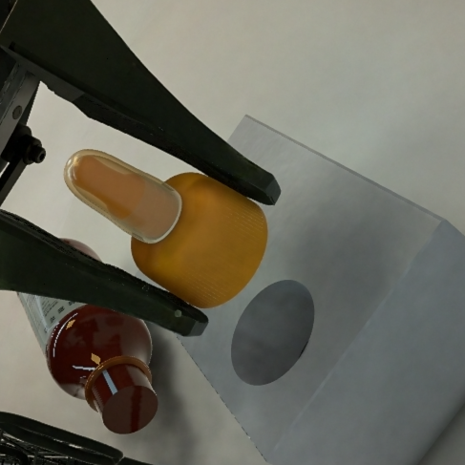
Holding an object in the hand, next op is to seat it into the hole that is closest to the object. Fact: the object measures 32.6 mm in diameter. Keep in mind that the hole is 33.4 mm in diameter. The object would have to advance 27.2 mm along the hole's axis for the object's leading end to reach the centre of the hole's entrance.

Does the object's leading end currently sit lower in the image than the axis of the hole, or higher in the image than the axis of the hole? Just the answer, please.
Higher

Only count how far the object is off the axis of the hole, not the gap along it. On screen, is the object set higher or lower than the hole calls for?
higher

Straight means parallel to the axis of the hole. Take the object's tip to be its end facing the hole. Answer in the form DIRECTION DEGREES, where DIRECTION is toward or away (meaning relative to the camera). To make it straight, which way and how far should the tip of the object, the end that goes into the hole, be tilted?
toward 5

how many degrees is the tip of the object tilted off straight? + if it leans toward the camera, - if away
-5°

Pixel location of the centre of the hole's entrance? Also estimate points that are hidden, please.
(270, 331)

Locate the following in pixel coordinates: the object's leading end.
(222, 253)

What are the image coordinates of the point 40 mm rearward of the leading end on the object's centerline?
(106, 182)

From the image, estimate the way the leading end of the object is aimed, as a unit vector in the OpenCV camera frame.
[0.64, 0.38, 0.67]

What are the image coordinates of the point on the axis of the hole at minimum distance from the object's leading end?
(202, 293)

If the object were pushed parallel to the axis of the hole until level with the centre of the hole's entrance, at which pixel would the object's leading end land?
(289, 294)
